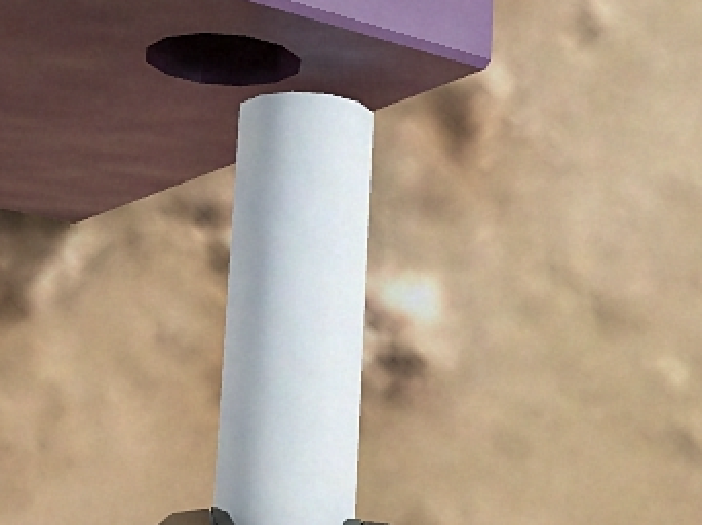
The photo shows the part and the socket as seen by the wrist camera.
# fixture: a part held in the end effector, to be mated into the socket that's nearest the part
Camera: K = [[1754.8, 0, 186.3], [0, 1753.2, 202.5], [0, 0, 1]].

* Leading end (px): x=305, y=113
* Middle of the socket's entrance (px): x=222, y=60
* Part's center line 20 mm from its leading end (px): x=286, y=454
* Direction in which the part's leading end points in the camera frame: [0.07, -0.97, 0.25]
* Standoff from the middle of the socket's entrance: 3 mm
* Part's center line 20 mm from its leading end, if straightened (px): x=284, y=454
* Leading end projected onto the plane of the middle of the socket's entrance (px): x=308, y=68
